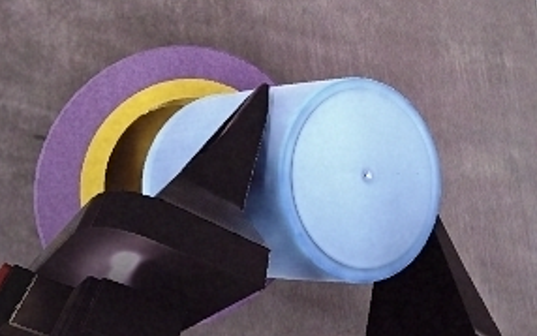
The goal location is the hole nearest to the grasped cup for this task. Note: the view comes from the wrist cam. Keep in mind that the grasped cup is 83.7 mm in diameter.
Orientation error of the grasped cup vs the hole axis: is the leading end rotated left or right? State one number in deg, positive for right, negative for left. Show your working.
Leading end at [233, 179]
50 mm back along its center line: [279, 177]
If it were straight, that would be at [271, 183]
The difference has a component of 7.5 px right
At about 2.41 px/mm, that's 7.5 / 2.41 = 3.1 mm
Its back end leans asin(3.1 / 50) = 4° that way, so its leading end points left
So: -4
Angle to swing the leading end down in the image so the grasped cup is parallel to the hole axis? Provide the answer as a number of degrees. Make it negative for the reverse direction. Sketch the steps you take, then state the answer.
Leading end at [233, 179]
50 mm back along its center line: [279, 177]
If it were straight, that would be at [271, 183]
The difference has a component of 5.8 px up in the image
At about 2.66 px/mm, that's 5.8 / 2.66 = 2.2 mm
Its back end leans asin(2.2 / 50) = 3° that way, so its leading end points down in the image
So: -3
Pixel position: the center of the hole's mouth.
[193, 178]
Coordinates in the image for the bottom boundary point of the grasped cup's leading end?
[231, 272]
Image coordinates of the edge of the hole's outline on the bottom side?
[189, 265]
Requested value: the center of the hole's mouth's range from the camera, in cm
24.5 cm
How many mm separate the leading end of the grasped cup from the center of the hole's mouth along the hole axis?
Hard to tell from nearly end-on: roughly 10 to 36 mm. A side view would settle it.
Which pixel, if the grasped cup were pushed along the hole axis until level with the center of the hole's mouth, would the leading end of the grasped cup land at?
[219, 177]
